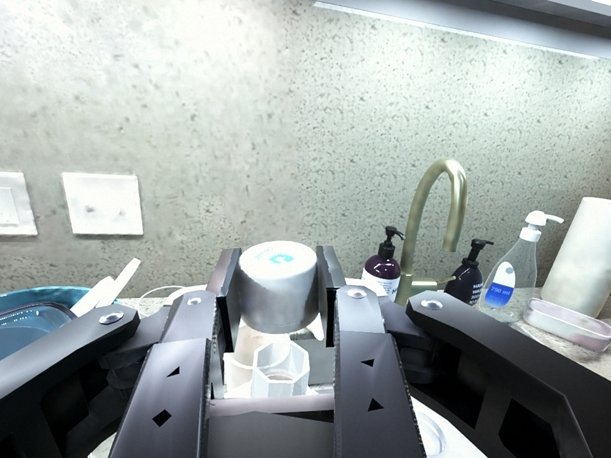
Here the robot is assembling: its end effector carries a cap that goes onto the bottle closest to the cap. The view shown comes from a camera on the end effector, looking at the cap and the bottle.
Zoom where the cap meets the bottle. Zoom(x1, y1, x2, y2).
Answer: zoom(110, 218, 350, 458)
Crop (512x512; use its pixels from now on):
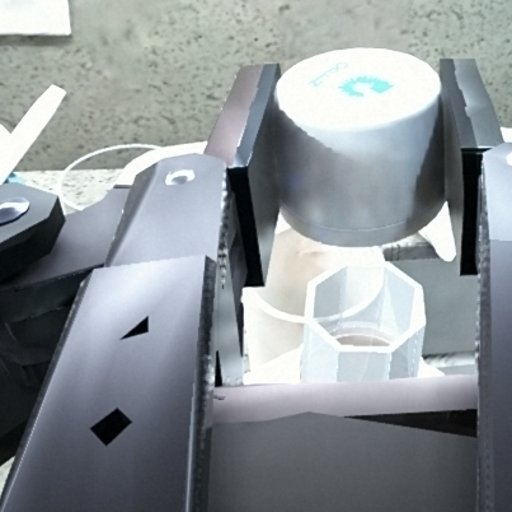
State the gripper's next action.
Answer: Swing the cap's upper end 6° to the right, pivoting on its lower end. Shift the cap 2.6 mm to the right and 4.2 mm away from the viewer. Then slide it straight on.
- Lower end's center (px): (363, 189)
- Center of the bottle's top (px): (365, 303)
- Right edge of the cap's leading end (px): (448, 188)
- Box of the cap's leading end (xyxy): [277, 142, 447, 249]
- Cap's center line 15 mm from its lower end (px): (360, 121)
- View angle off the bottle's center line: 45°
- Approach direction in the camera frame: [-0.10, 0.93, 0.36]
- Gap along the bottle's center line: 32.3 mm
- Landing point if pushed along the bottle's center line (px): (352, 317)
